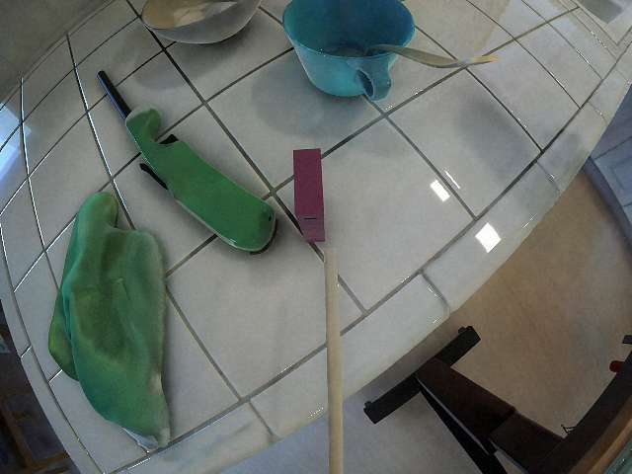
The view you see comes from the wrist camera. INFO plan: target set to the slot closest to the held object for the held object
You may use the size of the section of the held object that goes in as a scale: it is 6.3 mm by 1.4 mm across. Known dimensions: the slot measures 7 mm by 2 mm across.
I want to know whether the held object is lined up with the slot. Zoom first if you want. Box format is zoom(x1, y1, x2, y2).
zoom(270, 210, 380, 320)
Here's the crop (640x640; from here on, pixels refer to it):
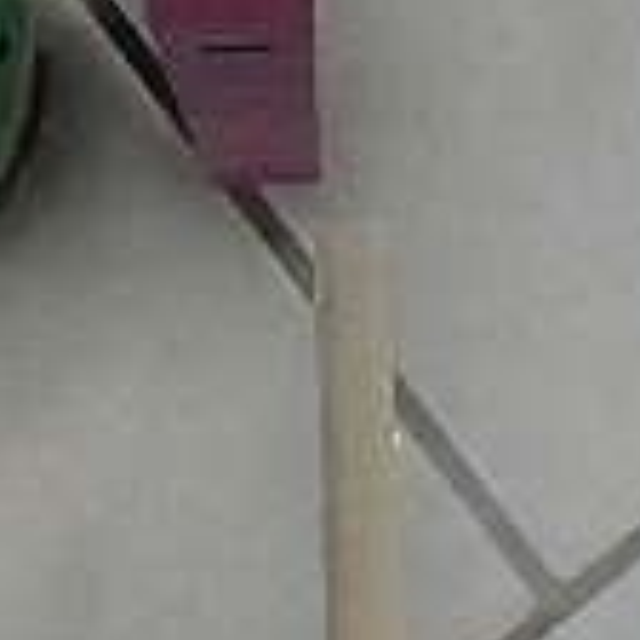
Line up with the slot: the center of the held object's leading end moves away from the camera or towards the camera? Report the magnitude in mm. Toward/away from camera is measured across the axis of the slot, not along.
towards, 4.5 mm
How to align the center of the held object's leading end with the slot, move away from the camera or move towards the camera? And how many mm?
towards, 4.5 mm
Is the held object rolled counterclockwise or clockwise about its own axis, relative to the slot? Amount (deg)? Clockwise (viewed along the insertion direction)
Hard to tell from this view: somewhere between 21 deg clockwise and 16 deg counterclockwise. I'd look again from closer, or from another side.
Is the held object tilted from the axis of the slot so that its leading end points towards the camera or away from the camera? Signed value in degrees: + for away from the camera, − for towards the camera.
16
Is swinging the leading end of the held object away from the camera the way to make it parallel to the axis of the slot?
no
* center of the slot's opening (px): [238, 49]
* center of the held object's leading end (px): [349, 221]
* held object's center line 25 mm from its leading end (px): [359, 506]
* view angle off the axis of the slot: 76 deg
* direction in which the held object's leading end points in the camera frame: [-0.02, -0.90, 0.44]
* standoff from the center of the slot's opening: 14.5 mm
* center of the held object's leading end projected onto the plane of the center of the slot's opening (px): [340, 57]
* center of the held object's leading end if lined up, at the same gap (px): [245, 218]
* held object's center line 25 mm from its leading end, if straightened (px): [364, 516]
